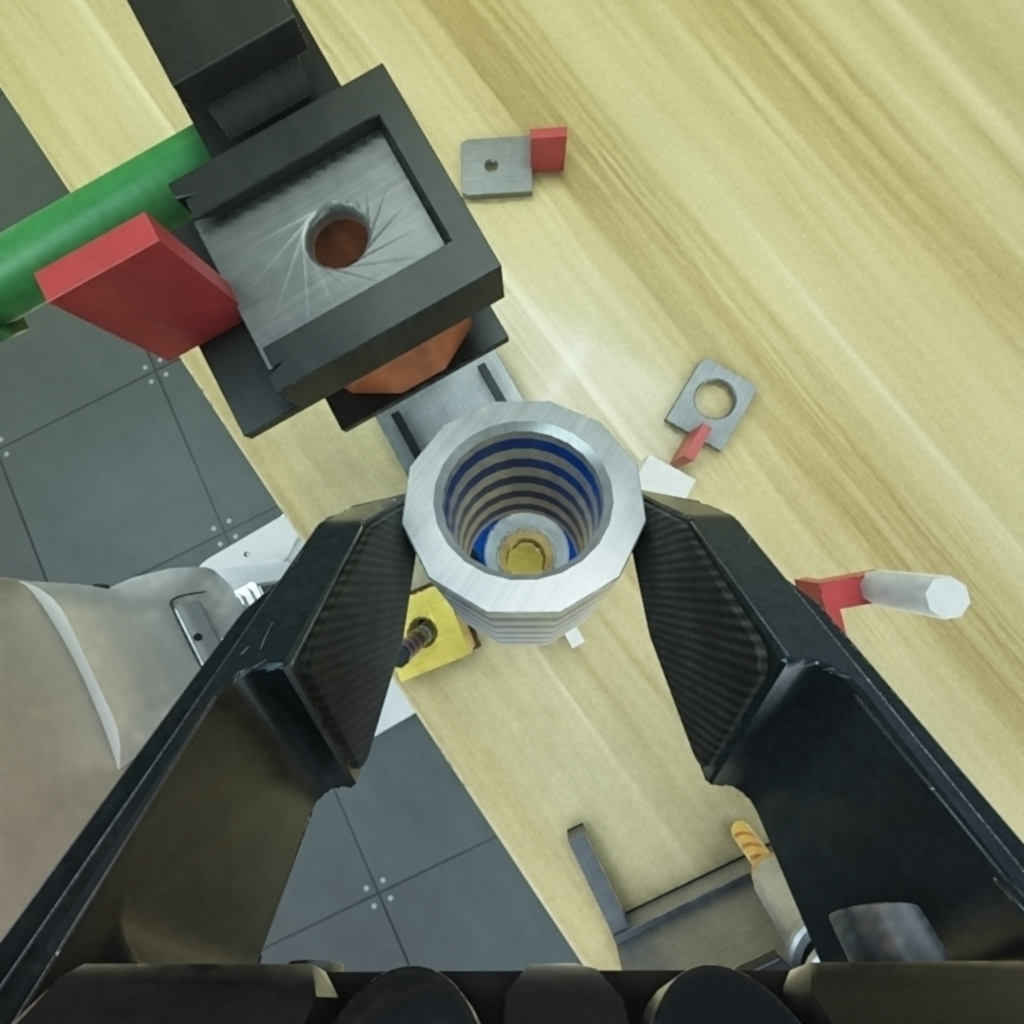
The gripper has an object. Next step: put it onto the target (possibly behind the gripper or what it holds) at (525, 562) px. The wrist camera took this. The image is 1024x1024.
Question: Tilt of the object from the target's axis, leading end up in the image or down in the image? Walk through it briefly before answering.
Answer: Leading end at (523, 563)
30 mm back along its center line: (523, 522)
If it were straight, that would be at (521, 572)
The difference has a component of 50.4 px up in the image
At about 4.51 px/mm, that's 50.4 / 4.51 = 11.2 mm
Its tail end leans asin(11.2 / 30) = 22° that way, so its leading end points down in the image
=> down

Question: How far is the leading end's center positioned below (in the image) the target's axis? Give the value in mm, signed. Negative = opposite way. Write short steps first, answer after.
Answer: Leading end at (523, 563), target at (525, 562)
Gap along the axis ≈ 10.9 mm
Pushed straight on, it lands at (523, 561)
Its miss has a component of 1.0 px up in the image
Scale that way ≈ 3.11 px/mm
Offset = 1.0 / 3.11 = 0.3 mm
=> -0.3

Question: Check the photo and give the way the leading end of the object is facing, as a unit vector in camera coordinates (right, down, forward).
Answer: [0.03, 0.43, 0.90]

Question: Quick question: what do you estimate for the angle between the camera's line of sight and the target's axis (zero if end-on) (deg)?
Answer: 4
